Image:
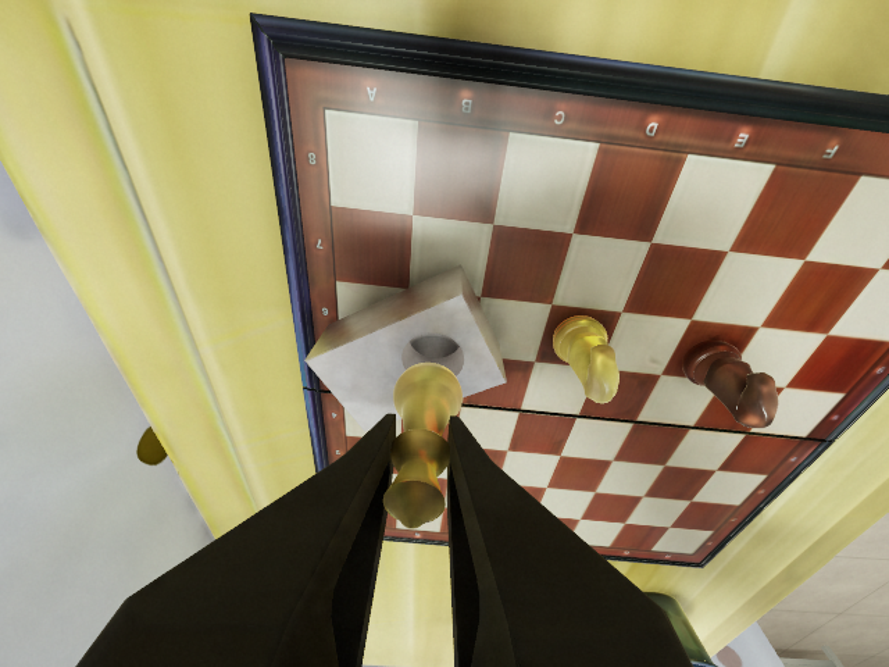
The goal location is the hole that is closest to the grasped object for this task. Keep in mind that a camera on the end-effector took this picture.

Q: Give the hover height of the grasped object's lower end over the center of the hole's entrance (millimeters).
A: 17
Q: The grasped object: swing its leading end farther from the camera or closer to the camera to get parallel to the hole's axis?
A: closer
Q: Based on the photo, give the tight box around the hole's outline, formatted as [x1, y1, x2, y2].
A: [401, 333, 464, 384]
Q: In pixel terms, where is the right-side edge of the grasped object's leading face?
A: (460, 392)
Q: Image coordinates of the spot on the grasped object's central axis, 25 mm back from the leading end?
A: (423, 433)
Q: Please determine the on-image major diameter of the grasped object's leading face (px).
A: 64
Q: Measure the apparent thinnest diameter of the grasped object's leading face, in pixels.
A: 53
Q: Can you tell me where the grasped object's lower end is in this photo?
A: (428, 389)
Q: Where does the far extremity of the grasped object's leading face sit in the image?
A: (426, 414)
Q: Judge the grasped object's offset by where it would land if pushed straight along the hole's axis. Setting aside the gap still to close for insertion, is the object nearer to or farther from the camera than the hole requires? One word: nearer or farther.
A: farther
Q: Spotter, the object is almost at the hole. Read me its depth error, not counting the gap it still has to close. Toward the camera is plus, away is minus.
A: -2 mm
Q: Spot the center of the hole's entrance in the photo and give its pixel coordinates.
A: (432, 359)
